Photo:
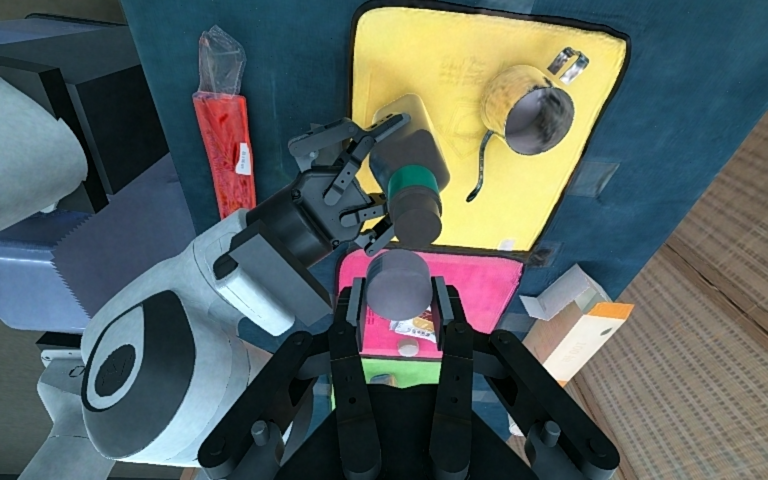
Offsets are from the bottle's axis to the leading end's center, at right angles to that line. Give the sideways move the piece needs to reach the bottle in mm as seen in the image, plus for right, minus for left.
+15.5 mm
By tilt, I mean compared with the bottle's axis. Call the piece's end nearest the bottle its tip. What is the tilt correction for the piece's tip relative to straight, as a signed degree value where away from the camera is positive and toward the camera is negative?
-7°
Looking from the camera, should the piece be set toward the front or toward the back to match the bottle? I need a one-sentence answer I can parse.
It should be set toward the front.
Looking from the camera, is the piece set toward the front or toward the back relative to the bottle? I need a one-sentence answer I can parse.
It is set toward the back.
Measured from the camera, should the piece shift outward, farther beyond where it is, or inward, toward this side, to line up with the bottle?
Inward
